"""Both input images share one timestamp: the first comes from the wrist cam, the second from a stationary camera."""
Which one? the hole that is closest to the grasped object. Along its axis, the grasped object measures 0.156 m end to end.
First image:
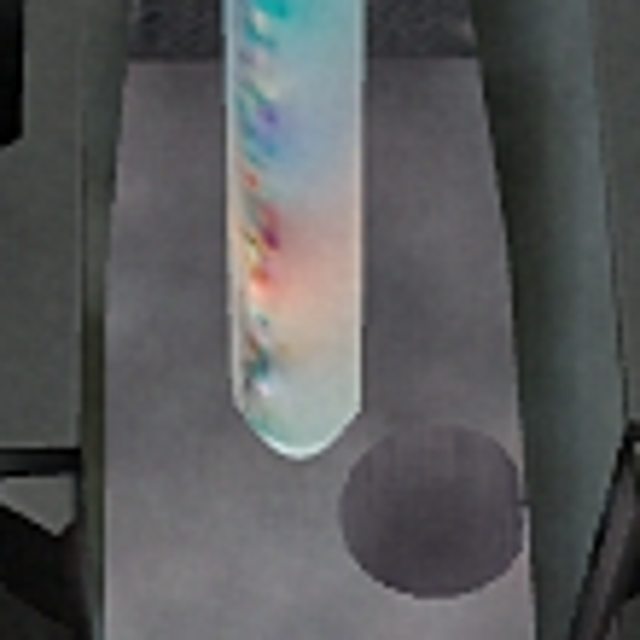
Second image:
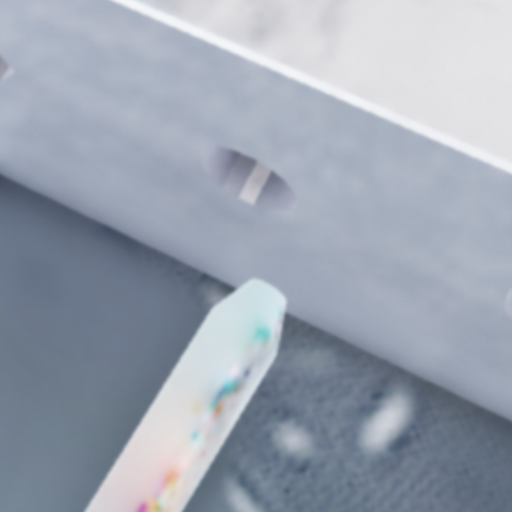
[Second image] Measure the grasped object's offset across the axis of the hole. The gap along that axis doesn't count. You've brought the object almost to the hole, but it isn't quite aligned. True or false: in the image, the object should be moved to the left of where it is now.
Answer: True
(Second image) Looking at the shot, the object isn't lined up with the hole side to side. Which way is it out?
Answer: Right
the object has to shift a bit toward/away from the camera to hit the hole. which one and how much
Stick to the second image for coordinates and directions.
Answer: away, 1.6 mm
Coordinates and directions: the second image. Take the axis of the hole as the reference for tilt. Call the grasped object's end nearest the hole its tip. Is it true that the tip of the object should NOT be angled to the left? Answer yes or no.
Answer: no
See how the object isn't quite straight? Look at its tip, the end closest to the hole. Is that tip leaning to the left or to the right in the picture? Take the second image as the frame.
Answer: Right
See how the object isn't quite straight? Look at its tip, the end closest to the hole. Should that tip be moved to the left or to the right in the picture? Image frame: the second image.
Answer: Left
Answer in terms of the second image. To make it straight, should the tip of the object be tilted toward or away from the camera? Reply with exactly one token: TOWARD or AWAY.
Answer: TOWARD
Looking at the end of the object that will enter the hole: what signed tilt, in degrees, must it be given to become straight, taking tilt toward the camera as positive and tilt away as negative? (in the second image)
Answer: 2°
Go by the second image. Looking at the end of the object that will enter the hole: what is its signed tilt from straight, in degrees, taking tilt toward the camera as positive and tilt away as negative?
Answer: -2°
